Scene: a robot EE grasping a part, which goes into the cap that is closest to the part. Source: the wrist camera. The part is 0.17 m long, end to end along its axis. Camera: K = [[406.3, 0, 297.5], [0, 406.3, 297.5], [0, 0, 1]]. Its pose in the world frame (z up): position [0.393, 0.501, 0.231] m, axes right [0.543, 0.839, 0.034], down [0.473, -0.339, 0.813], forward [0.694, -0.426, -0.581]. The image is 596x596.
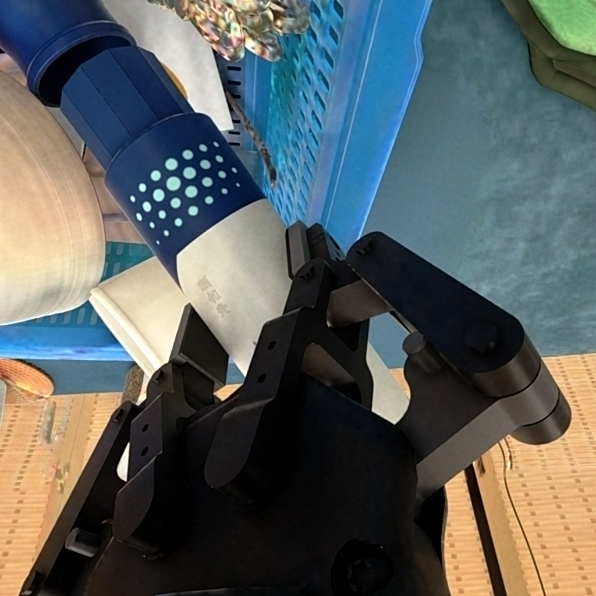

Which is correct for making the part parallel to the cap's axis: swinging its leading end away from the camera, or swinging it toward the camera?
Toward

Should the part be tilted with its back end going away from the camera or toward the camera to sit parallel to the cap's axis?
Away

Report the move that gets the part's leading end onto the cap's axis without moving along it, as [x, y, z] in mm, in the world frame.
[8.2, -13.1, -10.2]

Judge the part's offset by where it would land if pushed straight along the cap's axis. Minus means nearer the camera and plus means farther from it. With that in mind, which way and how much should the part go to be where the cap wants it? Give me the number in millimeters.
+18.1 mm

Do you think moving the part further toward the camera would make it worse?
Yes

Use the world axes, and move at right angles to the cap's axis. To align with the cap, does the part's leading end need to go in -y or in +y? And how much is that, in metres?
0.0131 m -y

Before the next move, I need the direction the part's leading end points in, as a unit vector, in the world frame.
[-0.75, -0.18, -0.63]
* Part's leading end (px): (111, 88)
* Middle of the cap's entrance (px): (88, 72)
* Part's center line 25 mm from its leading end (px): (151, 142)
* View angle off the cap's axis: 66°
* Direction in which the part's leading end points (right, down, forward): [-0.58, -0.81, -0.08]

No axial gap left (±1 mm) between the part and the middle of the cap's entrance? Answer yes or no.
No
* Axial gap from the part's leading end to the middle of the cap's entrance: 0.0168 m
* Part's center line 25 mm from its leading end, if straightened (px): (152, 146)
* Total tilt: 8°
